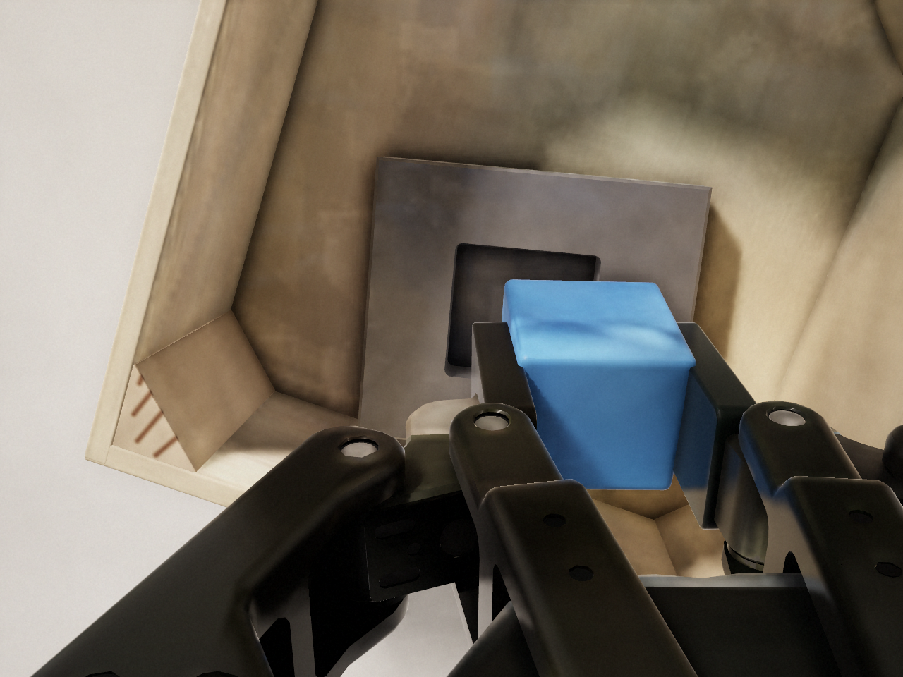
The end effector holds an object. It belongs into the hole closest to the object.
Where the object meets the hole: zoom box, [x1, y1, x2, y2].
[350, 110, 820, 580]
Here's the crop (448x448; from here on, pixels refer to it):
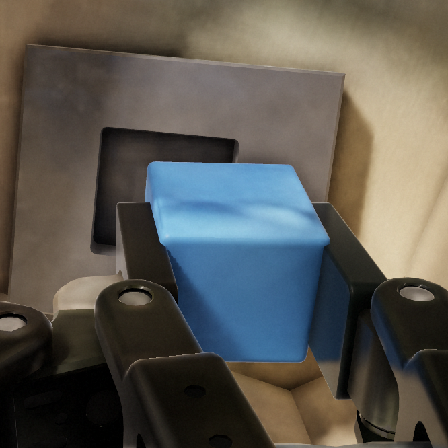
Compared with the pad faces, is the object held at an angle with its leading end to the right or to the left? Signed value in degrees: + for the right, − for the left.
0
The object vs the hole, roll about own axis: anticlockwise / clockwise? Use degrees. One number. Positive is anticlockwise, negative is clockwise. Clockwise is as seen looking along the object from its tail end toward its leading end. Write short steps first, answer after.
Across its leading end, its midline runs from (142, 219) to (283, 222)
Matched to the hole, that would run from (142, 217) to (283, 224)
So it's rolled about 2° anticlockwise
Answer: 2
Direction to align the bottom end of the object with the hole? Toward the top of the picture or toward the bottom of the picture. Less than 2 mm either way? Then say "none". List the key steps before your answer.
Leading end at (213, 220), hole at (163, 197)
Gap along the axis ≈ 11.8 mm
Pushed straight in, it lands at (209, 210)
Its miss has a component of 12.0 px toward the bottom of the picture
Scale that way ≈ 4.48 px/mm
Offset = 12.0 / 4.48 = 2.7 mm
Answer: up
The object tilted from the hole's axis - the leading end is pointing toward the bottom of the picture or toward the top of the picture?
up
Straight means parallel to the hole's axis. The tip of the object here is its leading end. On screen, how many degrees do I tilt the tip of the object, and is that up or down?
19°, down
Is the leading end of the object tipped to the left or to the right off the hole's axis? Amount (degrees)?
5° left
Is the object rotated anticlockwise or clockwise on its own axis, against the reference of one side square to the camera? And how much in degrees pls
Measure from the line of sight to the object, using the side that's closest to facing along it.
20° clockwise
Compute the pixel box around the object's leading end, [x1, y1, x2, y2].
[137, 158, 294, 277]
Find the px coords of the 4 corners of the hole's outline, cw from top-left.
(100, 126), (240, 139), (224, 267), (89, 253)
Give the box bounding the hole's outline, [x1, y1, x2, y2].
[89, 126, 240, 267]
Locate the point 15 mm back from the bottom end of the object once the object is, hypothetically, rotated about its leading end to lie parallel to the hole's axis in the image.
(219, 236)
